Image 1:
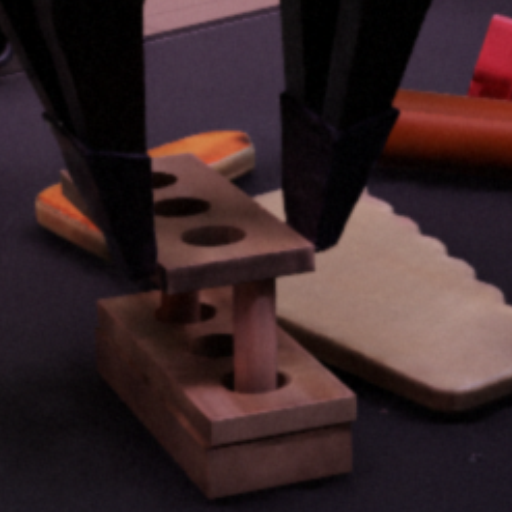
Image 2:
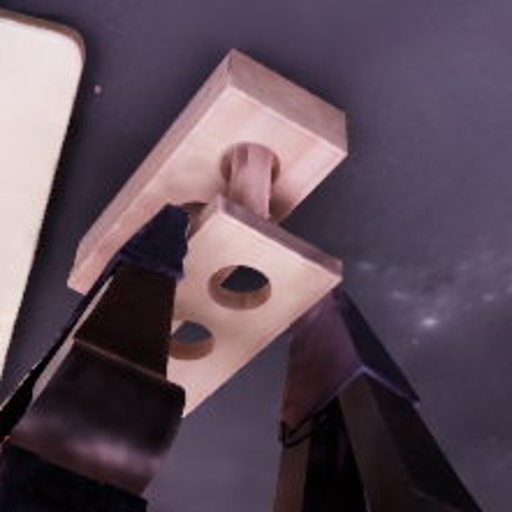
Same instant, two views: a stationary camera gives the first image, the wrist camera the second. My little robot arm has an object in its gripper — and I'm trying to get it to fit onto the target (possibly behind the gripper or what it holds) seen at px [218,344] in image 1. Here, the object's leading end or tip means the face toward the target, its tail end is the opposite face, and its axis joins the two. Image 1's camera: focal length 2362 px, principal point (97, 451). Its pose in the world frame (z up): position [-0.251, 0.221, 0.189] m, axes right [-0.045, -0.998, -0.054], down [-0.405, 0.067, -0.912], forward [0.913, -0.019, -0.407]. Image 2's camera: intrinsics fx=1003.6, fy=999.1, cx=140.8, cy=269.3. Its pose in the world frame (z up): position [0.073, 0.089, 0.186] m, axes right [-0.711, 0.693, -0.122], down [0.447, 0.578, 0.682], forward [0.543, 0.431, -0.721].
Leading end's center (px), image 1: (180, 231)
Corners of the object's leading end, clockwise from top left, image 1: (61, 194), (192, 175), (315, 271), (167, 295)
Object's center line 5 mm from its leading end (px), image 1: (179, 206)
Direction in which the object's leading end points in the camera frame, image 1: [0.06, 0.92, 0.39]
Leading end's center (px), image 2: (183, 324)
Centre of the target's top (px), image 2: (195, 225)
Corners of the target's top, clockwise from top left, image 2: (229, 82), (350, 154), (169, 338), (64, 286)
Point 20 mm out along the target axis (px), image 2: (187, 288)
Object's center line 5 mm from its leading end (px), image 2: (181, 341)
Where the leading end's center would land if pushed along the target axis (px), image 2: (192, 255)
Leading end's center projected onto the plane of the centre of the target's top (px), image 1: (184, 334)
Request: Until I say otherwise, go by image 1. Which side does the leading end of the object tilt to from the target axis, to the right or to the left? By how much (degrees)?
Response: Right, 0.5 degrees
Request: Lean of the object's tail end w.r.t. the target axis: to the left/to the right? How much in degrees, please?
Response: Left, 0.5 degrees
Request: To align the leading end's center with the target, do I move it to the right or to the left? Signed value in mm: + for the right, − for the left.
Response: 6.6
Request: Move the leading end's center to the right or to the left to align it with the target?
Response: Right
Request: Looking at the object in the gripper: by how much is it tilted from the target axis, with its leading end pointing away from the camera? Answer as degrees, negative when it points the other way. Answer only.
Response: -0.8
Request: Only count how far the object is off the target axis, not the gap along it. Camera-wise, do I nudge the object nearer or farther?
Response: nearer
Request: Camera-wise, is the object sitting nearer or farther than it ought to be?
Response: farther
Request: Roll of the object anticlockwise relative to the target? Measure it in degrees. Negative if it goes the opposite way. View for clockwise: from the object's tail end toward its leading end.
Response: -0.5
